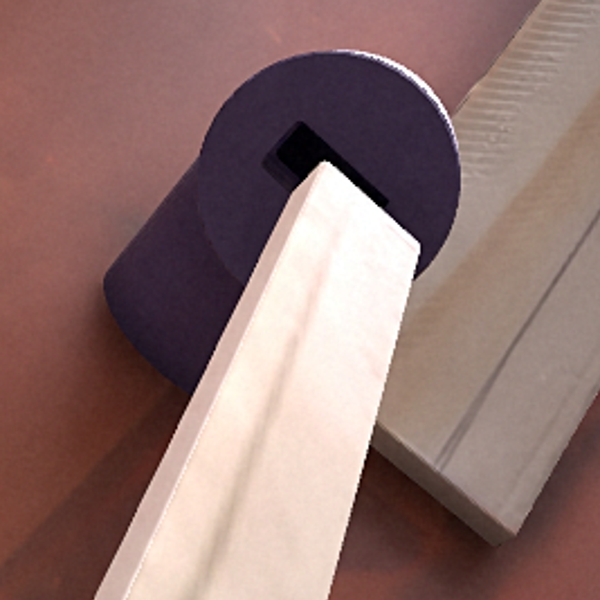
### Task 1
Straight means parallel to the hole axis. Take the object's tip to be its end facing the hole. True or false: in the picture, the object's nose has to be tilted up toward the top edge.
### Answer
False
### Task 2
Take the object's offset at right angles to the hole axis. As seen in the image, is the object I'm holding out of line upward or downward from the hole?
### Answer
downward
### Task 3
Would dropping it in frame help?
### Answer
No
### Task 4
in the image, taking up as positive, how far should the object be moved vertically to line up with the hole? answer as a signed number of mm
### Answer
+2.2 mm
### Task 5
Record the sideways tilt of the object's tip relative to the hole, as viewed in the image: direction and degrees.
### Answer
Right, 3°
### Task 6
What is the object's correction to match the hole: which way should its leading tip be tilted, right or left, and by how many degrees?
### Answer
Left, 3 degrees
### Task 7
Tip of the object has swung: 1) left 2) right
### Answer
2
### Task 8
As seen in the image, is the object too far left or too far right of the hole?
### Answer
Too far right
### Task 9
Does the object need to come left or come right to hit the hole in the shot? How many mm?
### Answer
Left, 5.1 mm
